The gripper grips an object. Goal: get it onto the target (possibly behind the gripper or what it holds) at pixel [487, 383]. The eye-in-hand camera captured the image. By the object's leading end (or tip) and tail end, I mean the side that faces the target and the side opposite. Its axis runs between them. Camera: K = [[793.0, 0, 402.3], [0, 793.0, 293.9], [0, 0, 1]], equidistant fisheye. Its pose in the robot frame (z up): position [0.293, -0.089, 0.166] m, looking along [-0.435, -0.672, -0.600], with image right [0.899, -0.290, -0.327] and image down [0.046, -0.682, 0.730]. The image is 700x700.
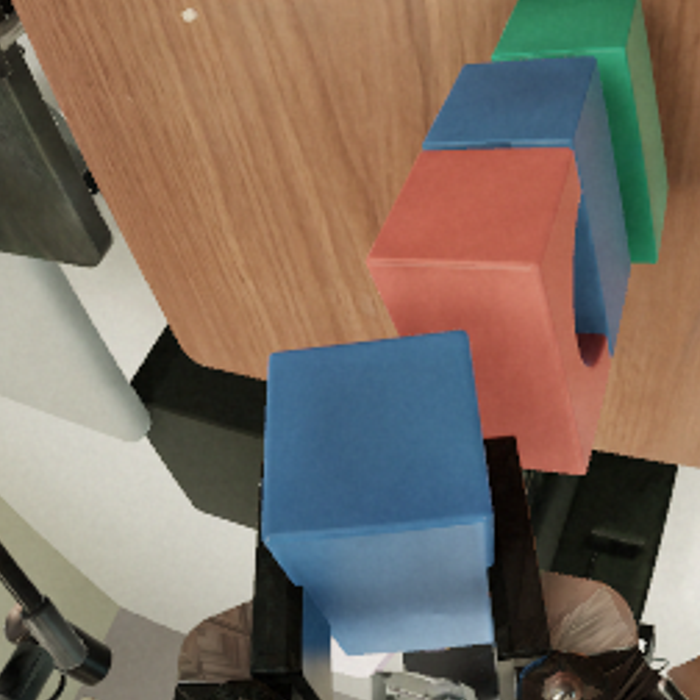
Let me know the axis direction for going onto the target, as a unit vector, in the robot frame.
[0.00, 0.00, -1.00]
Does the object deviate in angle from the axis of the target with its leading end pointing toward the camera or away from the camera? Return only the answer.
away
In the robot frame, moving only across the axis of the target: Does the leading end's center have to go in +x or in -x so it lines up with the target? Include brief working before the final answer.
Move right ≈ 12.1 mm, along [0.90, -0.44, 0.00]
Move away from the camera ≈ -3.1 mm, along [-0.44, -0.90, 0.00]
x: 12.1 × 0.9 + -3.1 × -0.44 = 12.3 mm
=> +x
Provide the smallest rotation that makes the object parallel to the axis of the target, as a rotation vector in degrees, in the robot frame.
[-6, -22, 0]
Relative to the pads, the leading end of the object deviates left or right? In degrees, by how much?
0°
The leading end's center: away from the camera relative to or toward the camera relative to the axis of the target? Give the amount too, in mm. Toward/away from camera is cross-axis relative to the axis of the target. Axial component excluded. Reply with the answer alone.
away, 3.1 mm
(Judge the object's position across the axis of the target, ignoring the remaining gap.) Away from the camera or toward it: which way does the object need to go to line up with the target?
toward
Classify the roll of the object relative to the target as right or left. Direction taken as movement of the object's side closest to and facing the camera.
right
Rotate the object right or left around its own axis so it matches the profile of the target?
left
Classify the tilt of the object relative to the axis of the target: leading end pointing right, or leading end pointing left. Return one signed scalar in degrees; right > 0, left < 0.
-23
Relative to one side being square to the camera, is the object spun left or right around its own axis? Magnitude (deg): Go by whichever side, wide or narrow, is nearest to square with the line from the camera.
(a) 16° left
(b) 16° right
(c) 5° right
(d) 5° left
d
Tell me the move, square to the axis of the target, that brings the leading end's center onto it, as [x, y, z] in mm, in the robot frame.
[12.3, -2.6, 0.0]
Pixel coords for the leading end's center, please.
(391, 441)
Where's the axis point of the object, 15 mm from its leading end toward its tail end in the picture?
(397, 521)
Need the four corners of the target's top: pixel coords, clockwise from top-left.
(359, 260), (539, 265), (587, 478), (452, 461)
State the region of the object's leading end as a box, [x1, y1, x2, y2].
[266, 325, 480, 519]
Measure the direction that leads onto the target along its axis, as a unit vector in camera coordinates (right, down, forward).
[0.33, -0.73, 0.60]
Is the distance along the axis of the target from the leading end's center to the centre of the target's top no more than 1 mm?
no
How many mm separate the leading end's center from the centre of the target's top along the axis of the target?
16.0 mm
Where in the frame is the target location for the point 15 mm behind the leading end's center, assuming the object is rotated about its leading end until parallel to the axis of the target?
(361, 517)
